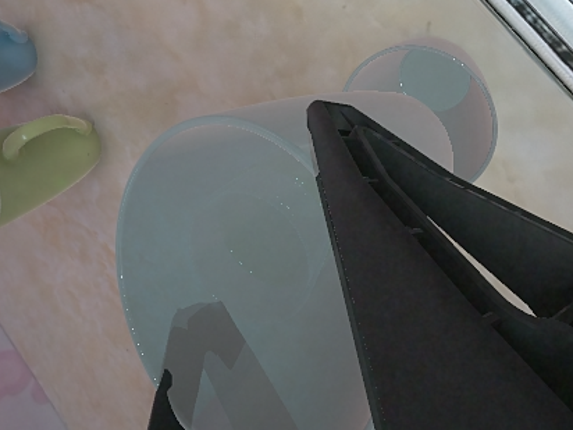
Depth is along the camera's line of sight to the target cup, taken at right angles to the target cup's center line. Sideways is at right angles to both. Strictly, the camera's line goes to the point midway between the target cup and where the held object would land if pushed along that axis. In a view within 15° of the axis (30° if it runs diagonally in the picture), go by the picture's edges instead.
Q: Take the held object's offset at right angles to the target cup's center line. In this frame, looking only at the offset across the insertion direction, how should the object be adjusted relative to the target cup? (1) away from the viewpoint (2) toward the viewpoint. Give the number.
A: 2
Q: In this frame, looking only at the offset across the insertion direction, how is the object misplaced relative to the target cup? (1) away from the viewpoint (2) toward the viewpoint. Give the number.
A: 1
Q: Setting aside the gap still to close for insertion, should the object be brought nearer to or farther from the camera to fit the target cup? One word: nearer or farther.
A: nearer
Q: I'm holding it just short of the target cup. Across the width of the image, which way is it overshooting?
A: To the left.
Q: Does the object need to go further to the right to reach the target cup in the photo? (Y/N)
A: Y
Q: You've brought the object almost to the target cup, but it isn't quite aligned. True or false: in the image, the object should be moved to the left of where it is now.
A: False
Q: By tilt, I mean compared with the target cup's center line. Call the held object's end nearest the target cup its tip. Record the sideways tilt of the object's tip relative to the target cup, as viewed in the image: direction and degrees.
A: Right, 10°
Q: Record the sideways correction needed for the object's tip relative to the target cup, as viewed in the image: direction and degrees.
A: Left, 10°
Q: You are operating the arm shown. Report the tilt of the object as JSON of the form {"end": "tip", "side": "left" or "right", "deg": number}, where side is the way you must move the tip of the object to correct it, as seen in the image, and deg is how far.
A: {"end": "tip", "side": "left", "deg": 10}
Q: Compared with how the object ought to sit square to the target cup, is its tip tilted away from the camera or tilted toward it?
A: Away from the camera
